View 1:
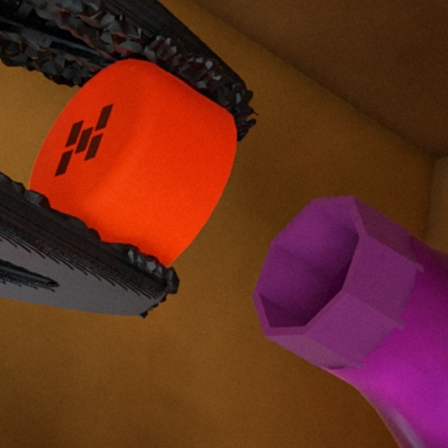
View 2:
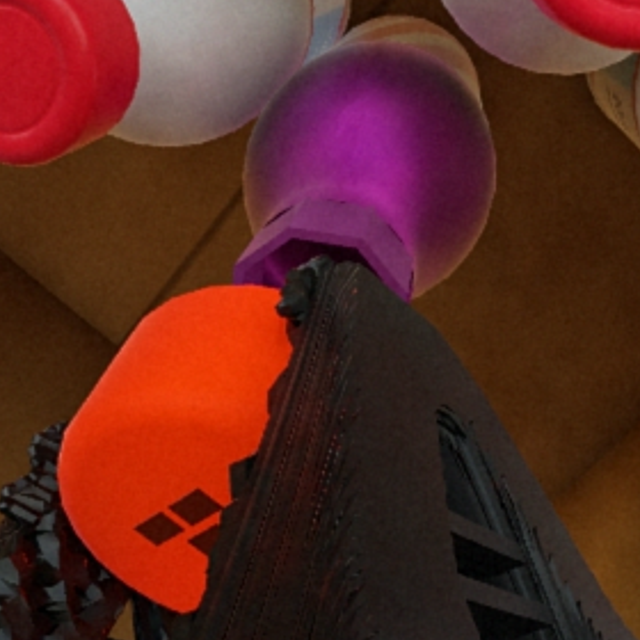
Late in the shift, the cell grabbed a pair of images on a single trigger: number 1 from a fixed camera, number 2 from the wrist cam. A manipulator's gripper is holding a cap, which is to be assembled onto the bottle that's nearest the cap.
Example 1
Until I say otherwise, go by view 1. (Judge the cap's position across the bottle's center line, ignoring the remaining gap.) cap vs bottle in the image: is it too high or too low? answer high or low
low

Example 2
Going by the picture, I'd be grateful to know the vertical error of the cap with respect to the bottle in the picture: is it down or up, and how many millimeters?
Down, 1.5 mm

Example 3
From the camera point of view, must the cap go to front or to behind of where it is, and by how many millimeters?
To behind, 2.9 mm

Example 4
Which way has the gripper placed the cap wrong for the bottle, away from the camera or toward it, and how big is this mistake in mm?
Toward the camera, 2.9 mm.

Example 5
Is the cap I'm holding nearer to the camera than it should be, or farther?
It's nearer than it should be.

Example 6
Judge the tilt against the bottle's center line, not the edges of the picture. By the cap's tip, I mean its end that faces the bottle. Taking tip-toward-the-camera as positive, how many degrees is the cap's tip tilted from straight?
5 degrees

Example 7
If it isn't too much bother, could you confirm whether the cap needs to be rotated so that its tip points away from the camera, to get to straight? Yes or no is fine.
Yes
